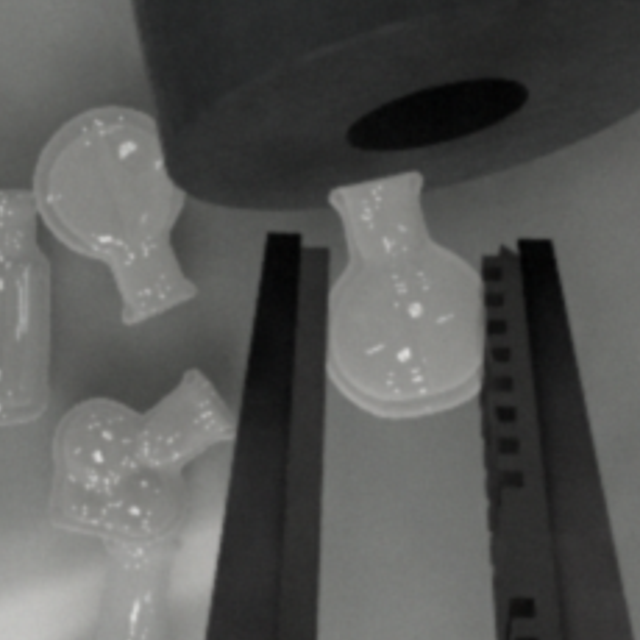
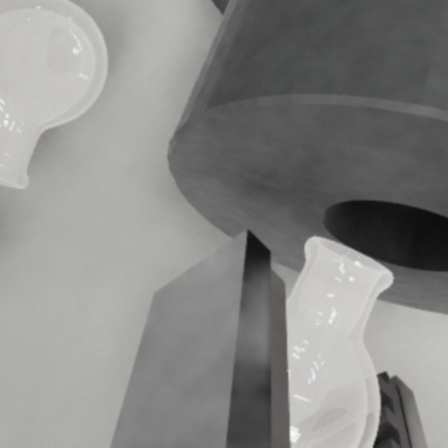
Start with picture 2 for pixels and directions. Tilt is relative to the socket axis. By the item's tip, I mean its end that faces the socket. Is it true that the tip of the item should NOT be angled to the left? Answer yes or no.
no
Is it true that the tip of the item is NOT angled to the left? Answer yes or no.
yes
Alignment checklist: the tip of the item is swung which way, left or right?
right
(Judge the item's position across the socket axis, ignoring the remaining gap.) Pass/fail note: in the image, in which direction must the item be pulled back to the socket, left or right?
Right
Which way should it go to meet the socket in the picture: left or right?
Right
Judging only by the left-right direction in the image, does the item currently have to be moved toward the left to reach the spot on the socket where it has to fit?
No
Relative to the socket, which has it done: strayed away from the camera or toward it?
toward
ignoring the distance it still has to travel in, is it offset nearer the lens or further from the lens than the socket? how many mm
nearer the lens, 7 mm
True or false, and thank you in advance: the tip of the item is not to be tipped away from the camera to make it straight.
False
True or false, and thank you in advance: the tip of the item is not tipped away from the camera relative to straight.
True
